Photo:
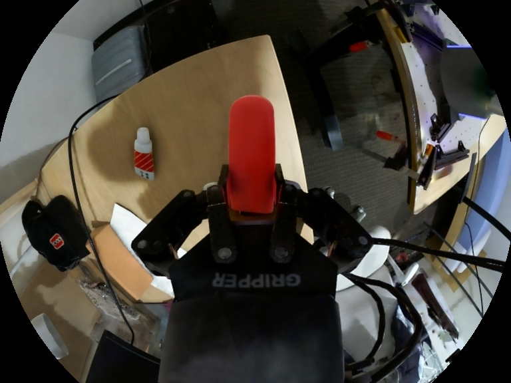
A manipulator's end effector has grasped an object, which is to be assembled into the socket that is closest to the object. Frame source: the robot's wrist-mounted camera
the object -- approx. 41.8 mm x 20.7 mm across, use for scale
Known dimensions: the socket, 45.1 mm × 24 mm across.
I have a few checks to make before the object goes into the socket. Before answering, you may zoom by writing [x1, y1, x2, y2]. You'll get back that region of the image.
[160, 50, 350, 240]
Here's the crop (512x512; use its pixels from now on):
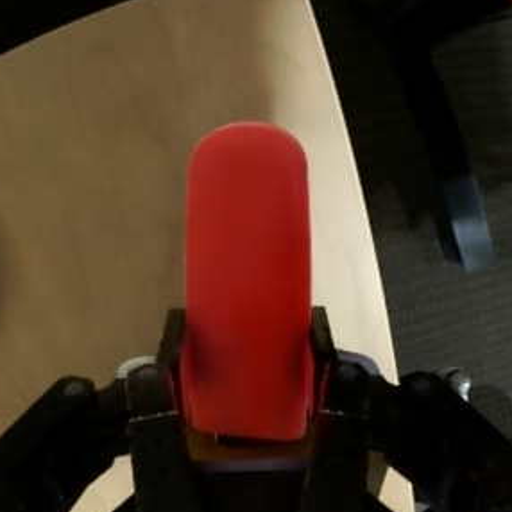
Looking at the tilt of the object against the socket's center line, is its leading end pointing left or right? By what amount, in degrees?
0.1 deg left
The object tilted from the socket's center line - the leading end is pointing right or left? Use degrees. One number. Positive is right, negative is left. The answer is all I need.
-0.1
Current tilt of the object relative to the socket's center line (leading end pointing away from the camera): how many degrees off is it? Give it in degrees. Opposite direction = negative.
-3.5
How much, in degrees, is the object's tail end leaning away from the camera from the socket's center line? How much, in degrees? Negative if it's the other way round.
+3.5
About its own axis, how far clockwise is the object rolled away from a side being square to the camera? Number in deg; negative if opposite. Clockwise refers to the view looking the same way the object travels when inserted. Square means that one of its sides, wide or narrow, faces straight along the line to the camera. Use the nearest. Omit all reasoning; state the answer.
+8.9
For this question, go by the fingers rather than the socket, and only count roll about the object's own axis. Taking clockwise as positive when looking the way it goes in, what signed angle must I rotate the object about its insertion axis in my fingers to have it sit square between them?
-9.2°
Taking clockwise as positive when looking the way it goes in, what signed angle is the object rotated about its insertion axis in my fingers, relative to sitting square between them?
9.2°
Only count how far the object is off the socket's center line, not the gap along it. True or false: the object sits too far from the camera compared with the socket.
False
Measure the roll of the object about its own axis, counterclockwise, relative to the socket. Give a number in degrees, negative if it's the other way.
-11.4
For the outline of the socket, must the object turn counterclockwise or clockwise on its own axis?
Counterclockwise
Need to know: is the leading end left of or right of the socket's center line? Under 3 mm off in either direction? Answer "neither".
Left
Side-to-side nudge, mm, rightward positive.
8.7 mm
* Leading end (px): (250, 418)
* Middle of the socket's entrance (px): (272, 423)
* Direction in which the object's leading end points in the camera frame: [0.00, 0.80, 0.60]
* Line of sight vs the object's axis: 48.5 deg
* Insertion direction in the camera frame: [0.00, 0.76, 0.65]
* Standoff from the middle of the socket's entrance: 5.0 mm
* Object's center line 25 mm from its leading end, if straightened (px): (249, 366)
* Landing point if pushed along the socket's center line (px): (250, 427)
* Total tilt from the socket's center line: 3.5 deg
